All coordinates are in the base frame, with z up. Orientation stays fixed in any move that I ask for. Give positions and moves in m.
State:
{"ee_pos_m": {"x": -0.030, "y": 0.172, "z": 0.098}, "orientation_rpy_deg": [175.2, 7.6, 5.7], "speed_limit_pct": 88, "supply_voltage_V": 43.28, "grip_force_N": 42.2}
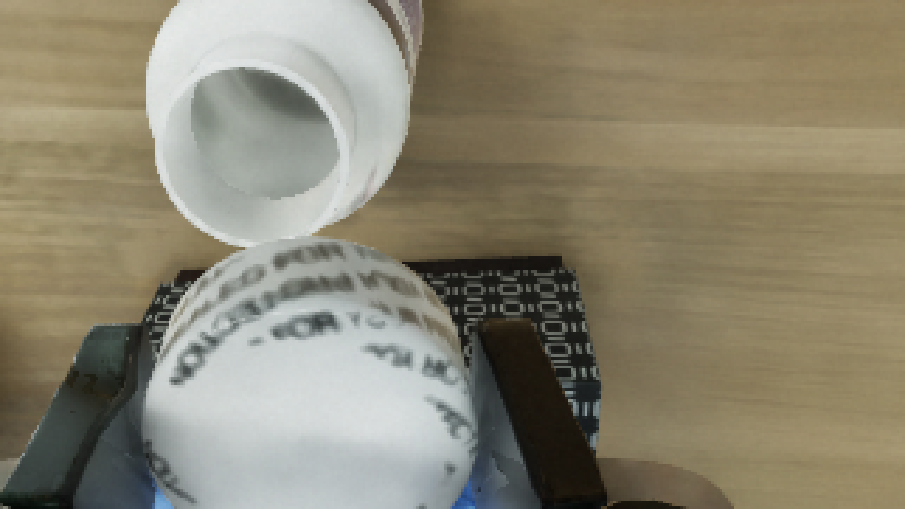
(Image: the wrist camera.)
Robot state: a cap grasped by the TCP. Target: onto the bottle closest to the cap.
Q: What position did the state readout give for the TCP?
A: {"x": -0.030, "y": 0.172, "z": 0.098}
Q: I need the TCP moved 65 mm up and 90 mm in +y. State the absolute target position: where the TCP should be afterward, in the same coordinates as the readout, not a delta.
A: {"x": -0.030, "y": 0.262, "z": 0.163}
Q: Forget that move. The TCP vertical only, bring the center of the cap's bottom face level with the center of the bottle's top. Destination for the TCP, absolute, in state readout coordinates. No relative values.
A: {"x": -0.030, "y": 0.172, "z": 0.063}
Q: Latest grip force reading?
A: 42.2 N
